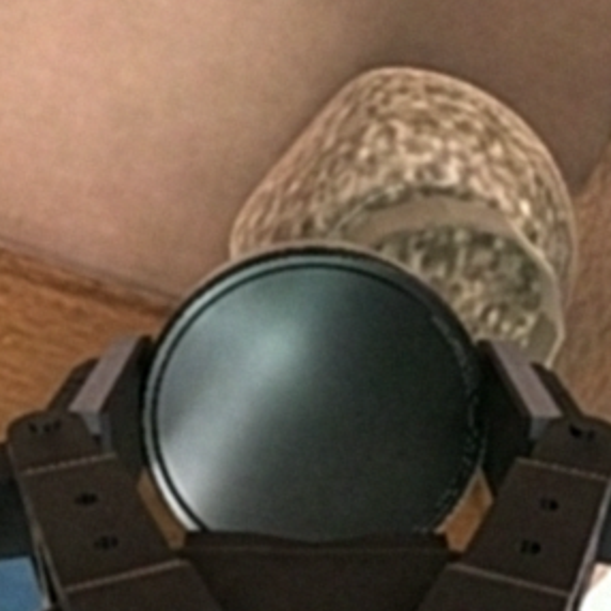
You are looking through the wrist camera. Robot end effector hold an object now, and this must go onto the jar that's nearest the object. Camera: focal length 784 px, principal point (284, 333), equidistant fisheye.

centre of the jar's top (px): (441, 340)
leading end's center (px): (312, 400)
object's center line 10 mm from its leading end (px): (313, 416)
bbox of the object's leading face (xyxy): [153, 239, 472, 544]
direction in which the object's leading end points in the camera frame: [0.02, -0.21, 0.98]
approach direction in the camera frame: [-0.02, -0.50, 0.86]
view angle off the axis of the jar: 33 deg
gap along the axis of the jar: 18.3 mm
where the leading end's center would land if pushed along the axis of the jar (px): (308, 353)

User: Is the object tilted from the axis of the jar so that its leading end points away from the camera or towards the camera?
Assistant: away

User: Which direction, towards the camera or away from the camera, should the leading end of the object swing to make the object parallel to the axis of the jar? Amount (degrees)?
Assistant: 18 deg towards
